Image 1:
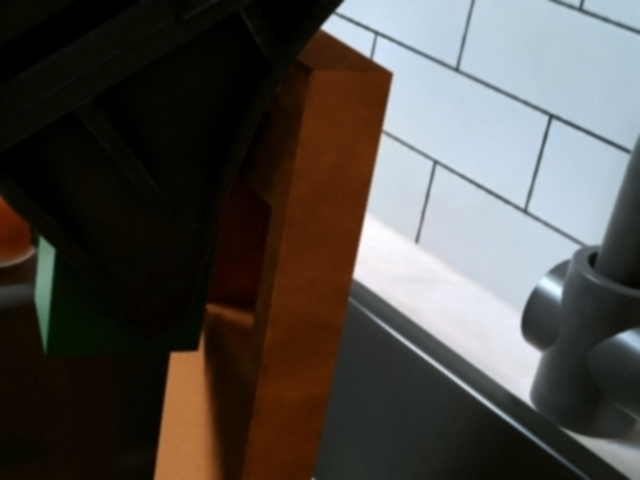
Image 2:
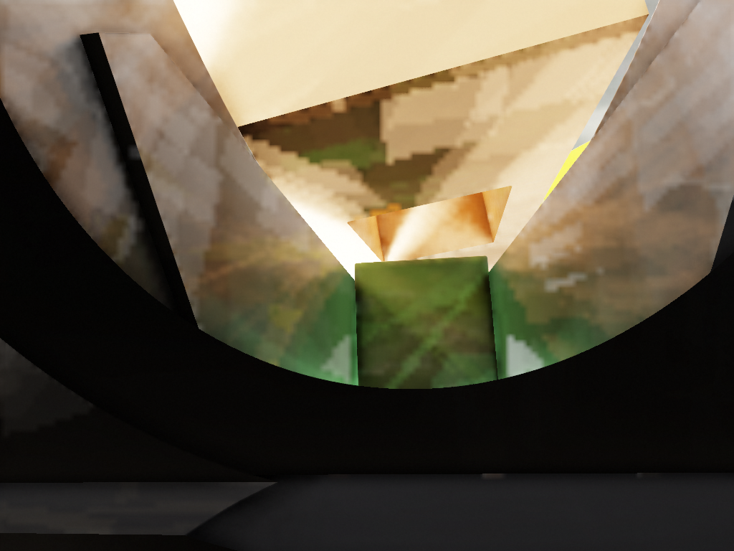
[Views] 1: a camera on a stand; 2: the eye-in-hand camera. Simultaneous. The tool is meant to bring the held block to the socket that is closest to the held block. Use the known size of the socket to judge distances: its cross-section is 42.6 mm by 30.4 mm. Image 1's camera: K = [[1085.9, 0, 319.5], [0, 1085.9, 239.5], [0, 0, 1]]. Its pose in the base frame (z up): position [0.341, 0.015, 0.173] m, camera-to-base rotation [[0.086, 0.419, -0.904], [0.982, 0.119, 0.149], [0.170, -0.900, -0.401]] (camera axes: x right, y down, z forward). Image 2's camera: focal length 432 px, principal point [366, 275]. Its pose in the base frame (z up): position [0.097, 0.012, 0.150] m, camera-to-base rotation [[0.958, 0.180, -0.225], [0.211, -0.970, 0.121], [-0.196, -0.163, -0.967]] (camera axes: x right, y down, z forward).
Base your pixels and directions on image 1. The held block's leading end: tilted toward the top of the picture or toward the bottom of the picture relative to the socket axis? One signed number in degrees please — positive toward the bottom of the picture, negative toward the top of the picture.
3
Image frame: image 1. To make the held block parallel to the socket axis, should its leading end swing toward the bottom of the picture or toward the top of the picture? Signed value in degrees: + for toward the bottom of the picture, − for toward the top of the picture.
-3
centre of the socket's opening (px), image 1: [235, 259]
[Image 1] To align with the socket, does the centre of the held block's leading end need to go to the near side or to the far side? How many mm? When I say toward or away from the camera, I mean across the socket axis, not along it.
near side, 6 mm
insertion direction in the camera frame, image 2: [-0.16, -0.97, 0.20]
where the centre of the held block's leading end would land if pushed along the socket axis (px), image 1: [226, 262]
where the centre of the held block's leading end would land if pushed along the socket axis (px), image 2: [412, 242]
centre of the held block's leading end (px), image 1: [197, 263]
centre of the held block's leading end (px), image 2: [418, 275]
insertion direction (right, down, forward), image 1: [0.88, -0.04, 0.47]
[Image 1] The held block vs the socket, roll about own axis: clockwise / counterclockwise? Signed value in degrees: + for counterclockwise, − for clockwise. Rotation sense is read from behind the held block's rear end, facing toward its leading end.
-6
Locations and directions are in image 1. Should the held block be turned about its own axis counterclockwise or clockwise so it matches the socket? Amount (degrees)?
counterclockwise, 6°
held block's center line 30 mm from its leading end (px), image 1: [80, 264]
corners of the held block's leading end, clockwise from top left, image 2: [353, 262], [487, 254], [465, 283], [372, 288]
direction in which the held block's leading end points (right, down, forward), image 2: [-0.04, -0.98, 0.17]
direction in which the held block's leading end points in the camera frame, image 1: [0.93, 0.01, 0.37]
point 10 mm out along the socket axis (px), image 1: [199, 261]
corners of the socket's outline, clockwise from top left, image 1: [224, 160], [272, 207], [247, 360], [204, 304]
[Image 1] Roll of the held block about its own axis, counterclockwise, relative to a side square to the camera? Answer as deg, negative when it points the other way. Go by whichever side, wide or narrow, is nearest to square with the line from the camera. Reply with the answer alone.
-32
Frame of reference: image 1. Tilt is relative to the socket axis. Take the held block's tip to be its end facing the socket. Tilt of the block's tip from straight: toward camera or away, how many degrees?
Toward, 6°
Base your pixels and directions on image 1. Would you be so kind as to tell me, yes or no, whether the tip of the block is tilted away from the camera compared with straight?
No
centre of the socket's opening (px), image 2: [433, 234]
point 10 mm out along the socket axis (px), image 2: [441, 276]
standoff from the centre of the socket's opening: 8 mm
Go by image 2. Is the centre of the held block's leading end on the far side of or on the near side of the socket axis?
far side
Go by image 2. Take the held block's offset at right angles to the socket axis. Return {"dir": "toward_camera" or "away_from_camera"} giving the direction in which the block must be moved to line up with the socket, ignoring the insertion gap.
{"dir": "toward_camera"}
